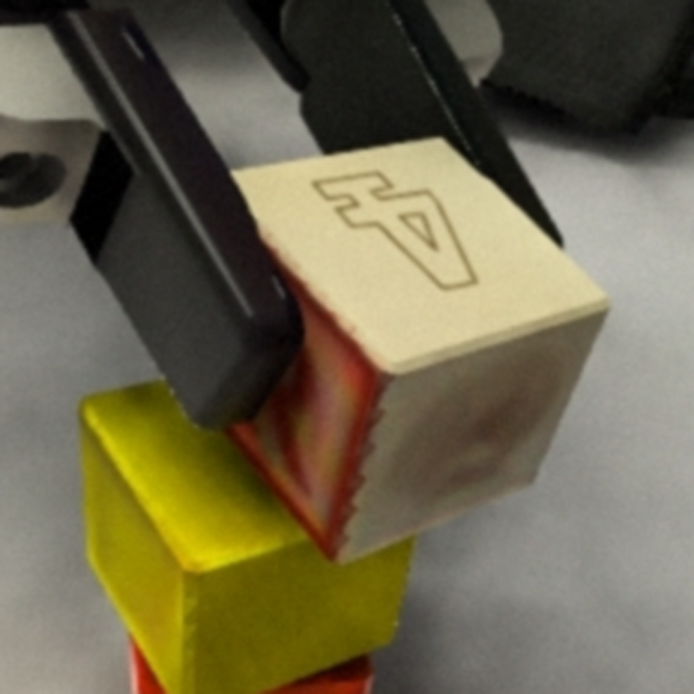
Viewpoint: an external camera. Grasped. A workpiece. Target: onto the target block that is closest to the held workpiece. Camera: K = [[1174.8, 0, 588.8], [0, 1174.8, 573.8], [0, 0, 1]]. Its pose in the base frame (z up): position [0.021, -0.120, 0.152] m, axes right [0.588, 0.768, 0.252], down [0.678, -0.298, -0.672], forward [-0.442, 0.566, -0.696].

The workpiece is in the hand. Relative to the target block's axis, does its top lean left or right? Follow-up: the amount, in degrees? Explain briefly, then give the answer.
Leading end at [366, 438]
20 mm back along its center line: [402, 305]
If it were straight, that would be at [389, 294]
The difference has a component of 14.1 px right
At about 9.74 px/mm, that's 14.1 / 9.74 = 1.4 mm
Its top leans asin(1.4 / 20) = 4° that way, so its leading end points left
=> right, 4°

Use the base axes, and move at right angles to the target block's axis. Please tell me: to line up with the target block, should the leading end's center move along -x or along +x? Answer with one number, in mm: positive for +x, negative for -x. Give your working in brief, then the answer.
Move right ≈ -12.4 mm, along [0.54, 0.84, 0.00]
Move to the far side ≈ 0.5 mm, along [-0.84, 0.54, 0.00]
x: -12.4 × 0.54 + 0.5 × -0.84 = -7.1 mm
=> -7.1

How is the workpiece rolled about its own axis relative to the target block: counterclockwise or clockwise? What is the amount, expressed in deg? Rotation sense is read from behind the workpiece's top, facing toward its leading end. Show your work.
Across its leading end, its midline runs from [294, 355] to [443, 526]
Matched to the target block, that would run from [306, 353] to [431, 531]
So it's rolled about 6° counterclockwise
=> counterclockwise, 6°

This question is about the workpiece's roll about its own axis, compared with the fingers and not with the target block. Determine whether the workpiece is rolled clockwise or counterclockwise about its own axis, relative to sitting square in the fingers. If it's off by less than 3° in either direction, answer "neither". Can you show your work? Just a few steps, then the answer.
Across its leading end, its midline runs from [294, 355] to [443, 526]
Square in the fingers, that would run from [293, 356] to [444, 526]
So it's rolled about 0°
=> neither

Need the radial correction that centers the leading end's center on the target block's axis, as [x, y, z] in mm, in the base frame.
[-7.0, -10.2, 0.0]

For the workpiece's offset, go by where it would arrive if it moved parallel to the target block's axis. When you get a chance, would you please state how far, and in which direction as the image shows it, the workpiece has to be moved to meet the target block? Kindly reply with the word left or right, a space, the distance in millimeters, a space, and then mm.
left 12.4 mm

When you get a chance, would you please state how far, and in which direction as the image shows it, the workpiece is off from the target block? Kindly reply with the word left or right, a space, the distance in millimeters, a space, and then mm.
right 12.4 mm

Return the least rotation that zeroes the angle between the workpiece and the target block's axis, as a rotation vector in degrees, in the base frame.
[1, -6, 0]

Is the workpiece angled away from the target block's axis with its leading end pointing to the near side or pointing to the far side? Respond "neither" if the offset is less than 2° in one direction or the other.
far side

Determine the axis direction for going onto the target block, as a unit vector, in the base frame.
[0.00, 0.00, -1.00]
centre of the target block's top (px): [255, 444]
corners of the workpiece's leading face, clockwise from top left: [183, 388], [391, 327], [537, 485], [335, 574]
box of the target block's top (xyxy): [71, 343, 434, 572]
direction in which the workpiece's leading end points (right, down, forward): [-0.33, 0.61, 0.72]
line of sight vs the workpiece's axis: 46°
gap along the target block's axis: 3.7 mm
